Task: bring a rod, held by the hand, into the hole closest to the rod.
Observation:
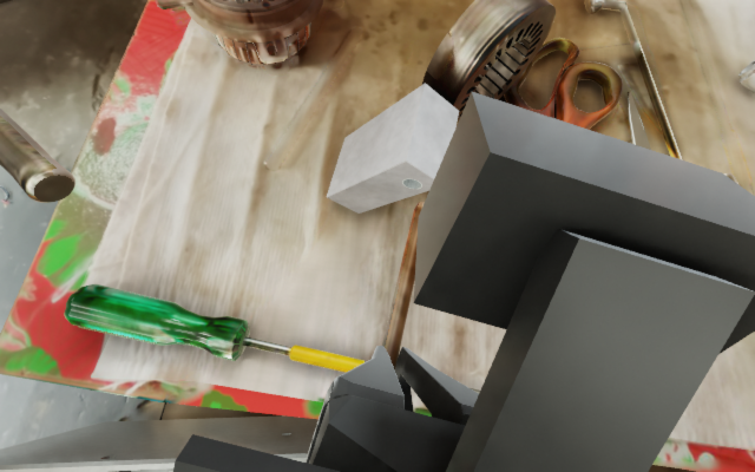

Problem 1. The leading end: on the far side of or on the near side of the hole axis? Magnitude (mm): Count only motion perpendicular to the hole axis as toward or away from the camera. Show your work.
Leading end at [423, 204], hole at [412, 184]
Gap along the axis ≈ 12.1 mm
Pushed straight in, it lands at [427, 185]
Its miss has a component of 1.9 px to the near side
Scale that way ≈ 0.83 px/mm
Offset = 1.9 / 0.83 = 2.3 mm
Answer: Near side, 2.3 mm
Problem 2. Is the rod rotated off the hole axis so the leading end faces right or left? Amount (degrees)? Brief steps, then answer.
Leading end at [423, 204]
50 mm back along its center line: [403, 292]
If it were straight, that would be at [404, 292]
The difference has a component of 0.8 px left
At about 1.98 px/mm, that's 0.8 / 1.98 = 0.4 mm
Its tail end leans asin(0.4 / 50) = 0° that way
Answer: 0°
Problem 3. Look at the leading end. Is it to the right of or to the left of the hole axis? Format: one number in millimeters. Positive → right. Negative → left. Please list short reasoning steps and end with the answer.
Leading end at [423, 204], hole at [412, 184]
Gap along the axis ≈ 12.1 mm
Pushed straight in, it lands at [427, 185]
Its miss has a component of 15.0 px right
Scale that way ≈ 1.77 px/mm
Offset = 15.0 / 1.77 = 8.5 mm
Answer: 8.5
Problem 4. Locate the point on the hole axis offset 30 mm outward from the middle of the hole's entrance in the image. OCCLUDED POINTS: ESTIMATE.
[400, 232]
